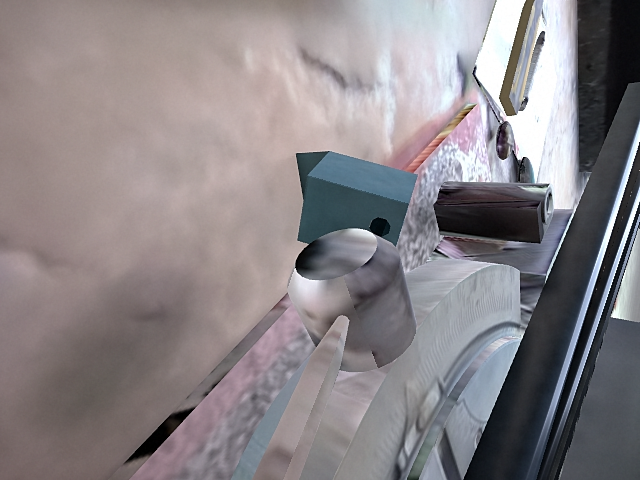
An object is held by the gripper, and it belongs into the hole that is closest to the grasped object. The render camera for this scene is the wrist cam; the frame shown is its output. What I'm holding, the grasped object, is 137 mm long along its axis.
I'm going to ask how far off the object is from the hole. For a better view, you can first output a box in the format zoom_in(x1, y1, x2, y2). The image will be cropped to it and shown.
zoom_in(210, 200, 480, 470)
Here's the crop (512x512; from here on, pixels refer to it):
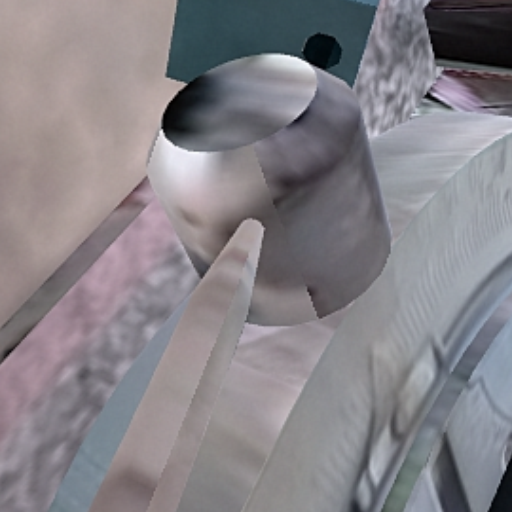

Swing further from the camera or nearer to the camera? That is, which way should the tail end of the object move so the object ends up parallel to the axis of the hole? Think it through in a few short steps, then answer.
If it were straight, the object would be seen about 42° from end-on
It's seen about 38° from end-on
Its tail end leans 42 - 38 = 4° nearer to the camera, so its leading end points further from the camera
Answer: further

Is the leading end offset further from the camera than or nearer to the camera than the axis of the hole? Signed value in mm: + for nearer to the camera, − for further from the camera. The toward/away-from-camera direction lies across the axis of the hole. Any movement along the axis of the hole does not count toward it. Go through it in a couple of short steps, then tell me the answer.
Leading end at [252, 228], hole at [321, 51]
Gap along the axis ≈ 70.3 mm
Pushed straight in, it lands at [326, 42]
Its miss has a component of 10.1 px nearer to the camera
Scale that way ≈ 3.71 px/mm
Offset = 10.1 / 3.71 = 2.7 mm
Answer: +2.7
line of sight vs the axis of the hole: 29 deg
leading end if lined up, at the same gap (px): [246, 239]
